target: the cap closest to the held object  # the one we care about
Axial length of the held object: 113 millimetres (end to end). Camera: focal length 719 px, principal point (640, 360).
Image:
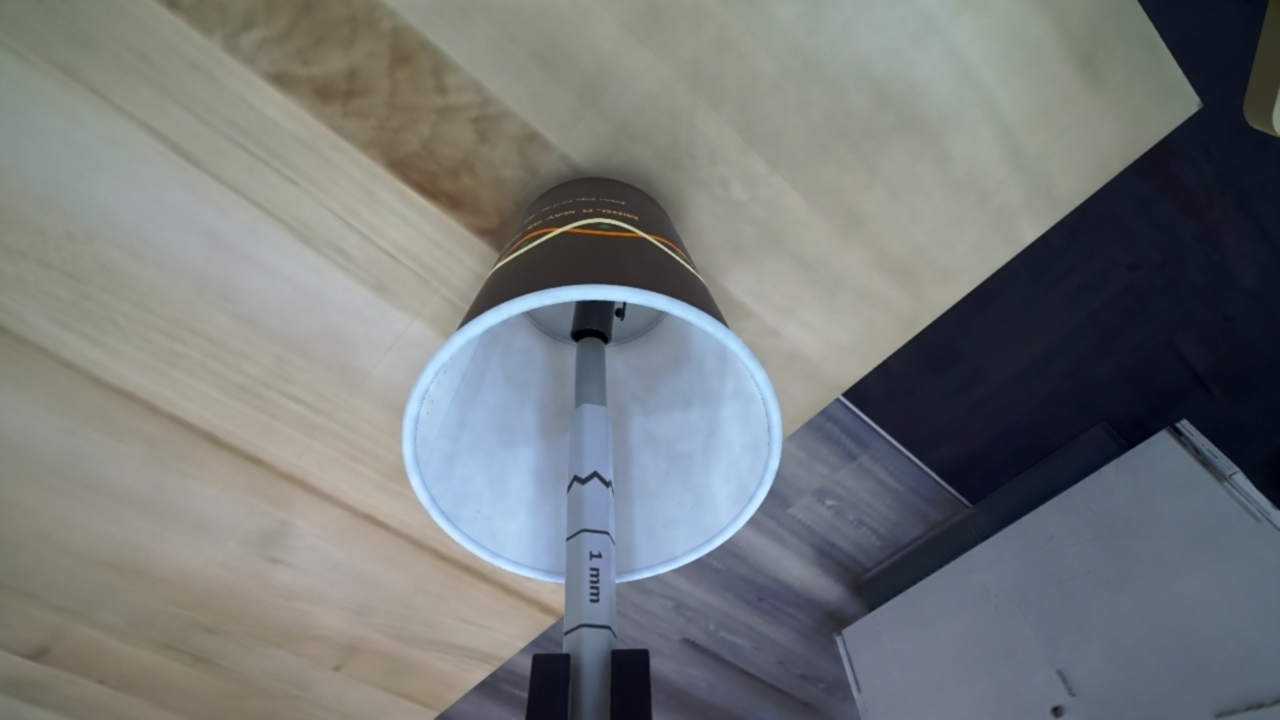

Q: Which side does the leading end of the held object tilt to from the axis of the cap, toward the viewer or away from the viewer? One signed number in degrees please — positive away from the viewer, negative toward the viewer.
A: 21
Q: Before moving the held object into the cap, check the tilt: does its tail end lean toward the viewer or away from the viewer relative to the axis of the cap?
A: Toward
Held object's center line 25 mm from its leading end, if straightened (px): (580, 428)
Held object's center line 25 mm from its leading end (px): (590, 412)
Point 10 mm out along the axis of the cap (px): (586, 368)
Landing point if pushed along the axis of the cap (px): (591, 339)
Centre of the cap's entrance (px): (590, 338)
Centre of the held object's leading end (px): (590, 348)
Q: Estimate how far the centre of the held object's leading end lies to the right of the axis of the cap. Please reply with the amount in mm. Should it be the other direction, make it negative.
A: 0
